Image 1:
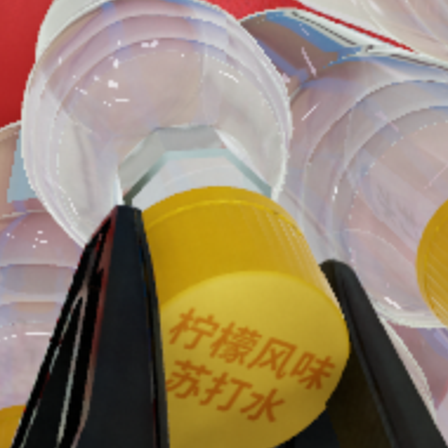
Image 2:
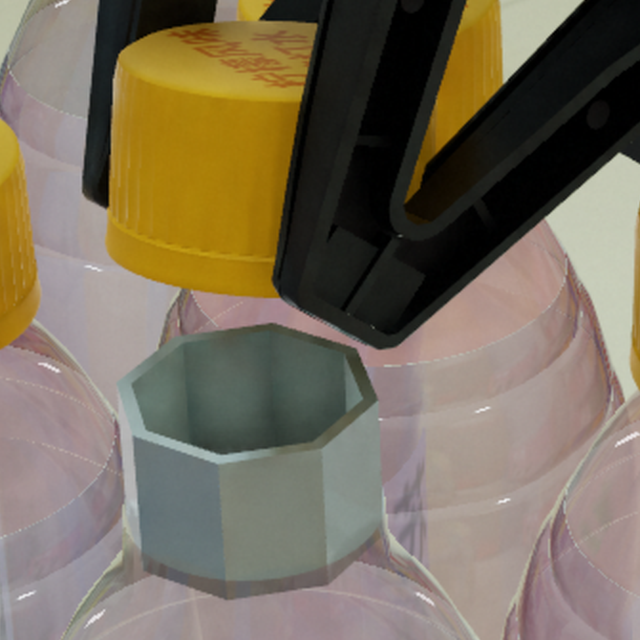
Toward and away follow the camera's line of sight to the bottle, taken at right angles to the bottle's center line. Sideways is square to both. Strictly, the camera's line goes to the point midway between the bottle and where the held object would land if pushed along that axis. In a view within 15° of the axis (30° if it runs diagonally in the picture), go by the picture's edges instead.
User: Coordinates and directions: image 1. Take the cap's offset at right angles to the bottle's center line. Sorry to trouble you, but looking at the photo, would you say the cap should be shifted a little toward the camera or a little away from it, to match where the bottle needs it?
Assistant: toward
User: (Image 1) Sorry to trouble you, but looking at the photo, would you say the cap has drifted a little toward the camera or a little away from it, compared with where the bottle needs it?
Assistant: away
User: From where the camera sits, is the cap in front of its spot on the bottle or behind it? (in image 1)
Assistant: behind
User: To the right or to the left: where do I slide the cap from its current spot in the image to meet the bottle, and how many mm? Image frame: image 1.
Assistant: To the right, 2 mm
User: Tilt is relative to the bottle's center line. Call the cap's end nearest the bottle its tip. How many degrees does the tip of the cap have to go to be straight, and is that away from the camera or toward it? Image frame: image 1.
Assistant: 14°, away from the camera
